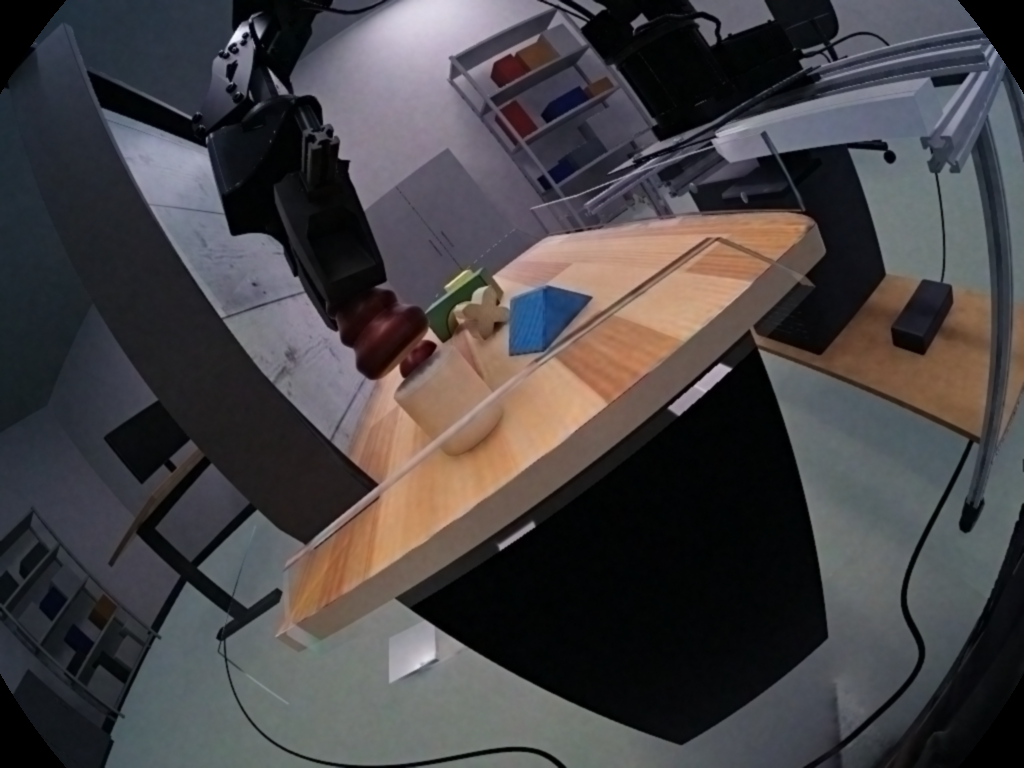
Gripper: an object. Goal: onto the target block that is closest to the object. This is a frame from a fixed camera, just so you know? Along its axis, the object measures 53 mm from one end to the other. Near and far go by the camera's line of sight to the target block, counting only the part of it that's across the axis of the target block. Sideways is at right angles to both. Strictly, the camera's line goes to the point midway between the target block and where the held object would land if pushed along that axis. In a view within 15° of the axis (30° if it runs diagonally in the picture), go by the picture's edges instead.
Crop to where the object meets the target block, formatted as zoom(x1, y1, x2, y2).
zoom(310, 290, 470, 450)
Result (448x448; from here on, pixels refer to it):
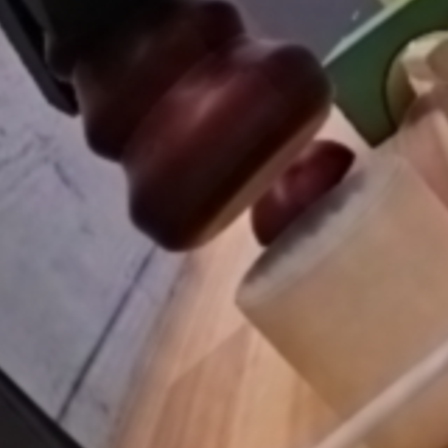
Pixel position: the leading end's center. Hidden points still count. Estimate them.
[264, 179]
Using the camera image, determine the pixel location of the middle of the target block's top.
[314, 225]
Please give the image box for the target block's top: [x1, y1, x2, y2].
[231, 151, 401, 303]
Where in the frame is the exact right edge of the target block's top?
[399, 151]
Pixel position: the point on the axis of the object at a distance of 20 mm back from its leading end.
[162, 77]
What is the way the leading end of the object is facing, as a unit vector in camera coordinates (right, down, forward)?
[0.71, 0.70, 0.13]
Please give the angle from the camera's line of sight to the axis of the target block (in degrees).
79
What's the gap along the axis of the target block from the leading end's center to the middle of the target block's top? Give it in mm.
7.3 mm
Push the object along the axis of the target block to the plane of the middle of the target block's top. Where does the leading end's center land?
[299, 220]
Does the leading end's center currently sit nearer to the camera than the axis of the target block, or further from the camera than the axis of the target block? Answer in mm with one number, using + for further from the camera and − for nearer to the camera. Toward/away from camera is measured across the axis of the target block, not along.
10.2
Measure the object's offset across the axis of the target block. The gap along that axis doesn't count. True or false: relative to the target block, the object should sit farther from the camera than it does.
False
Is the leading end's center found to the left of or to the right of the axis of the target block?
Left
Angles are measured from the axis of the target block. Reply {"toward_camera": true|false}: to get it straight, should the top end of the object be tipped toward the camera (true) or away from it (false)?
{"toward_camera": true}
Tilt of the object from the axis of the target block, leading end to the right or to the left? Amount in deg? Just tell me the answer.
4° right
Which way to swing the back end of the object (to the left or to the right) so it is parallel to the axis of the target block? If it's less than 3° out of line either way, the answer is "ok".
Right
